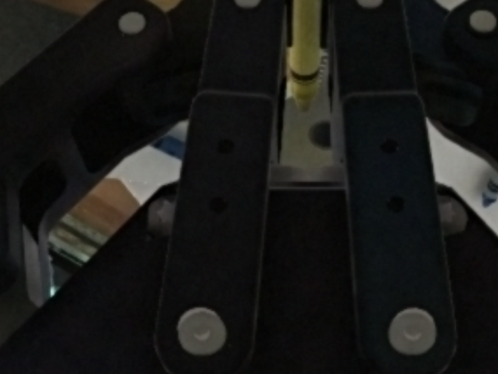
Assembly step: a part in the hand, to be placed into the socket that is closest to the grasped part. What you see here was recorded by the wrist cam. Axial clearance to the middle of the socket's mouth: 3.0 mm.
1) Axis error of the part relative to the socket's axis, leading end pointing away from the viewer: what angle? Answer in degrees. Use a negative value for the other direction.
7
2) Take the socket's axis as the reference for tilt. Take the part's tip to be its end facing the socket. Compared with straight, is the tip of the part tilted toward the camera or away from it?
The tip is tilted 7° away from the camera.
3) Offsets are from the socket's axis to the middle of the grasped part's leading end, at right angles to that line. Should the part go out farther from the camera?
No
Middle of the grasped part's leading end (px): (304, 109)
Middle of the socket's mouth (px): (327, 134)
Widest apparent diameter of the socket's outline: 31 px
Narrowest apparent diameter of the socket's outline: 24 px
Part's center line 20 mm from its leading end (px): (304, 70)
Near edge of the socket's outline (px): (327, 147)
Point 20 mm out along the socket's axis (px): (329, 90)
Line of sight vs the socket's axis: 37°
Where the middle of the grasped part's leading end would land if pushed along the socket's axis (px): (303, 115)
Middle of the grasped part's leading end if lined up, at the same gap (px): (327, 128)
